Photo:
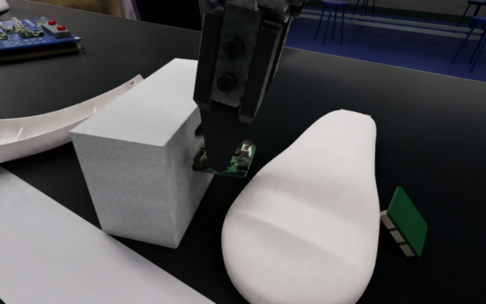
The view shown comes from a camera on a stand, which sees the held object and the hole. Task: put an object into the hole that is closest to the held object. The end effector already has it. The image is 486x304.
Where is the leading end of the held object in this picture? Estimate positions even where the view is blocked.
[200, 149]

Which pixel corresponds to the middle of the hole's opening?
[204, 126]

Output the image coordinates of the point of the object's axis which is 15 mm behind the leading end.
[233, 154]

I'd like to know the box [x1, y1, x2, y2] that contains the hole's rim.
[194, 107, 214, 150]

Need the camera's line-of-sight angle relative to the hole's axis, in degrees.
72

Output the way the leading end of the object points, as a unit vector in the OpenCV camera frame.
[-0.97, -0.13, 0.20]

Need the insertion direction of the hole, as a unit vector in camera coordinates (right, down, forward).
[-0.97, -0.15, 0.17]

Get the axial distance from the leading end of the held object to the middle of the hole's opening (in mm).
3

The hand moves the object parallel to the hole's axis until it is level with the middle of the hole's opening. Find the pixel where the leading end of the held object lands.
[194, 148]

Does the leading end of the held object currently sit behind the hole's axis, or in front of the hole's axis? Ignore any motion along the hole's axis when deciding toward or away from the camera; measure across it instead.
In front

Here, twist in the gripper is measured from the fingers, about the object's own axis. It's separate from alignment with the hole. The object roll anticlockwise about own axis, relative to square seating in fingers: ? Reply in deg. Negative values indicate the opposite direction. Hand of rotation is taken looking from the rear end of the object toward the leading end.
1

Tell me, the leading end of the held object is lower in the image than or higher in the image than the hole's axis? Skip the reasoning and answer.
Lower

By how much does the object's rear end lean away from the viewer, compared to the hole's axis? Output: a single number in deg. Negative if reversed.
-2

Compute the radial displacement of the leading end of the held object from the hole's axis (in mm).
15
